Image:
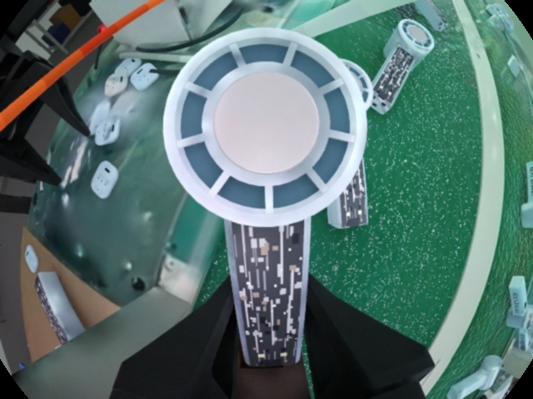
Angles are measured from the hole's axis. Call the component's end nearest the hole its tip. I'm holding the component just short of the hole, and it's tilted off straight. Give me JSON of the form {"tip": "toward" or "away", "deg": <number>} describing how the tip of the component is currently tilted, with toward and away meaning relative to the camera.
{"tip": "away", "deg": 2}
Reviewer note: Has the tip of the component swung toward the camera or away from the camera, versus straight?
The tip has swung 2° away from the camera.
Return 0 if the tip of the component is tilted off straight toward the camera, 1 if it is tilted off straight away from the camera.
1
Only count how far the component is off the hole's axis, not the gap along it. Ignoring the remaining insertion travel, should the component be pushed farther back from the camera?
Yes.
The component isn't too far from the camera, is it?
No, it isn't.
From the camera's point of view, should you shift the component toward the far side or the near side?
The far side
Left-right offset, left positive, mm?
-7 mm
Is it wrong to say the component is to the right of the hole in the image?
No
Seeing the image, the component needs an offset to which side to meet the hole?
The left
